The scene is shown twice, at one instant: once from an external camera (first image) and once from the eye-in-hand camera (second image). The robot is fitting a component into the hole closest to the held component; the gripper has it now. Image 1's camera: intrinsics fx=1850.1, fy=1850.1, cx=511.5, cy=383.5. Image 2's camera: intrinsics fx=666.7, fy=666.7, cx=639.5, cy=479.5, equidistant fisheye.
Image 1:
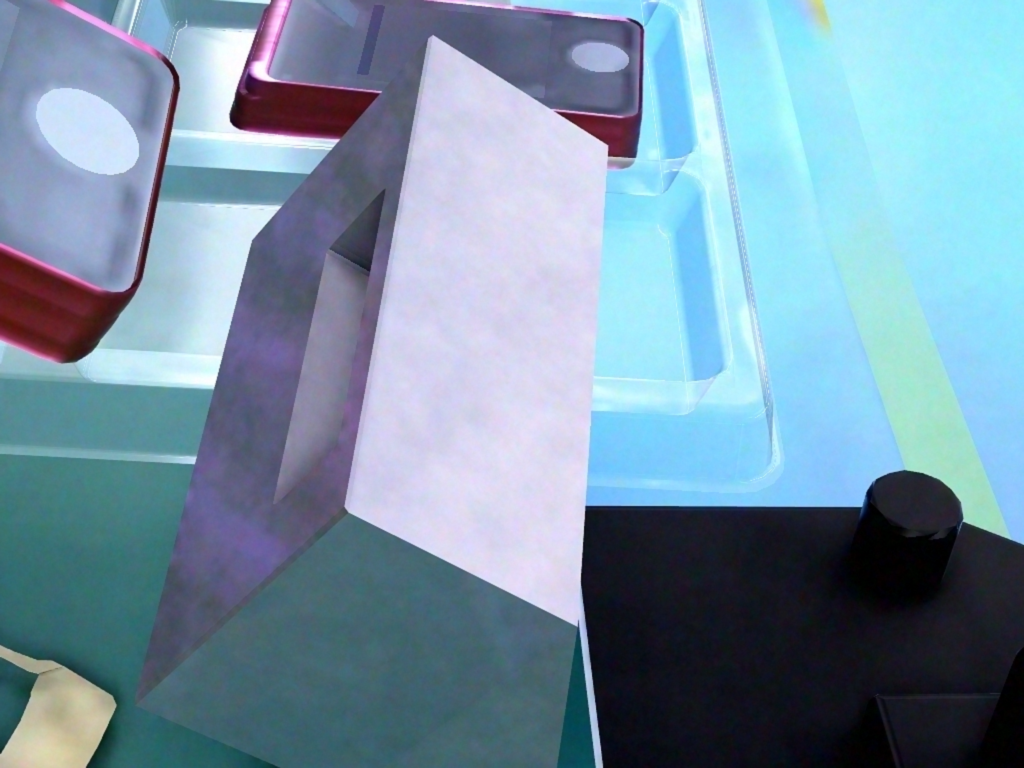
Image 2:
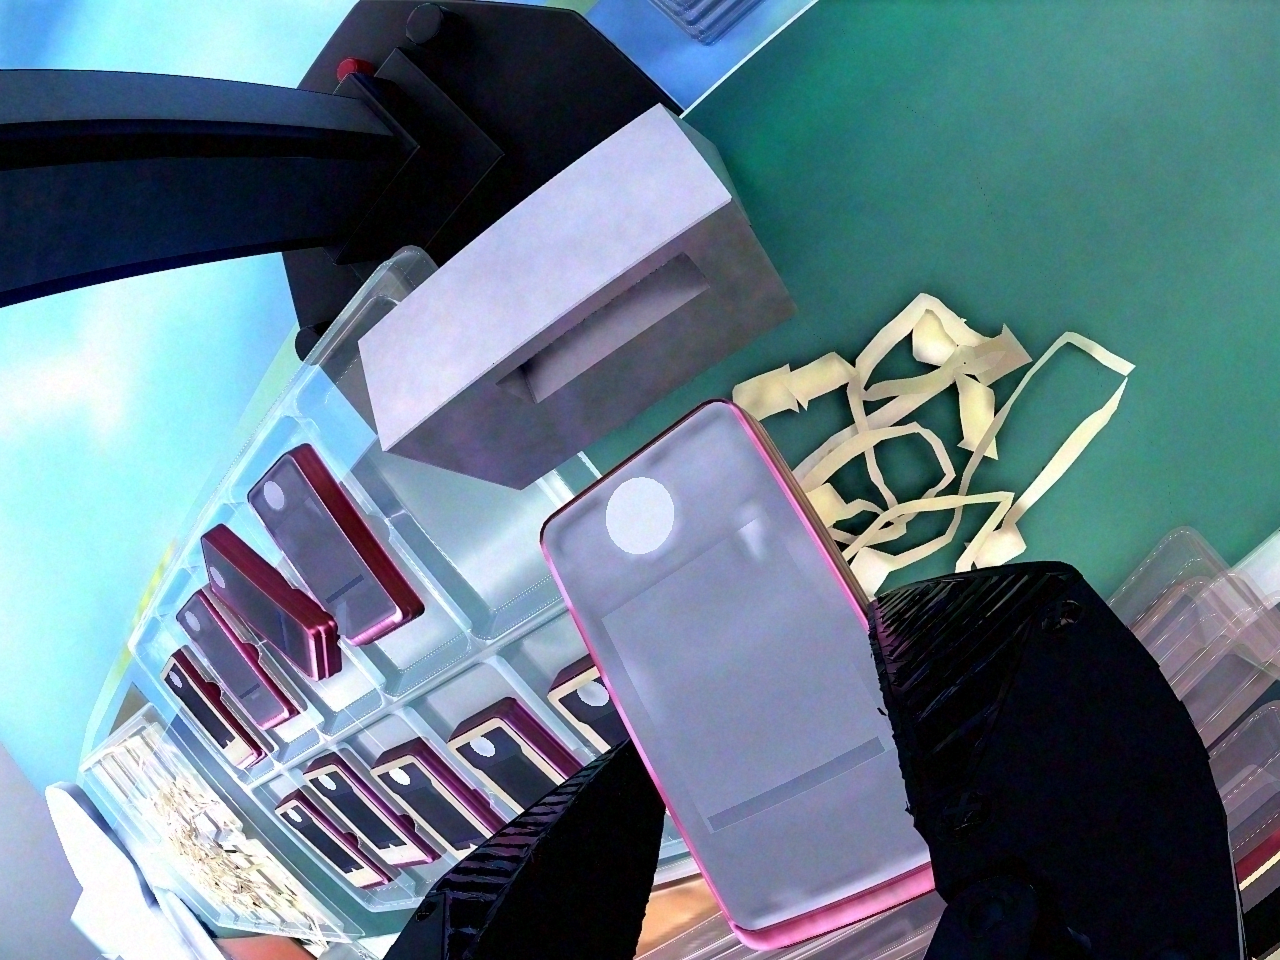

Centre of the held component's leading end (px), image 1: x=138, y=214
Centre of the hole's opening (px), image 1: x=331, y=339
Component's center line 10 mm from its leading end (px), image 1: x=74, y=183
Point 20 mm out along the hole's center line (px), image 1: x=213, y=275
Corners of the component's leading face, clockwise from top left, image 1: x=186, y=71, x=142, y=299, x=86, y=370, x=136, y=142
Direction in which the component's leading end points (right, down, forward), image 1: [0.82, 0.39, 0.42]
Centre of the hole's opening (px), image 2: x=602, y=333
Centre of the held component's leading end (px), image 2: x=639, y=466
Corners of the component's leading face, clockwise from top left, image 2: x=535, y=523, x=715, y=389, x=743, y=410, x=577, y=529
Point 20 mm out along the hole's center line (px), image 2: x=636, y=402
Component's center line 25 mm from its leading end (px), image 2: x=693, y=567
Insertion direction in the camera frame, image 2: [-0.38, -0.85, 0.36]
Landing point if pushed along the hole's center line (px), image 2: x=586, y=351
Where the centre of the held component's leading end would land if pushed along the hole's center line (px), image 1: x=329, y=318
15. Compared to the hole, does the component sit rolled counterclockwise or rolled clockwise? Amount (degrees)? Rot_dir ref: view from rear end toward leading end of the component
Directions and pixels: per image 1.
2° counterclockwise
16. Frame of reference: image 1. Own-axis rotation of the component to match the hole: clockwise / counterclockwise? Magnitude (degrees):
2° clockwise
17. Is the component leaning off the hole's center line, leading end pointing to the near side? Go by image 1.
No
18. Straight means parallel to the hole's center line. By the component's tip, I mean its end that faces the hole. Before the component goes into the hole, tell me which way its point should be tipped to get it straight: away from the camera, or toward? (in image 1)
Toward
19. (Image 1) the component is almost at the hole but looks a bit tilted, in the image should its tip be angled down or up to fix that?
its tip should be angled down.
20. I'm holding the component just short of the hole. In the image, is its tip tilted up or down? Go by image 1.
Up
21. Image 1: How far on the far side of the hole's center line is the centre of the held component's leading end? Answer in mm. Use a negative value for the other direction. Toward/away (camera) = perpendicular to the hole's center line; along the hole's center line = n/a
6.0
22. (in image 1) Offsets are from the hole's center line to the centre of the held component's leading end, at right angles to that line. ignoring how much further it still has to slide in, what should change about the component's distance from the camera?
make it closer
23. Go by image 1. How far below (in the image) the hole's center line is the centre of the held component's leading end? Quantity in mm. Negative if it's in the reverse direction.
-2.6
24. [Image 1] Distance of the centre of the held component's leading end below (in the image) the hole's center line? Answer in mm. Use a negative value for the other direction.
-2.6
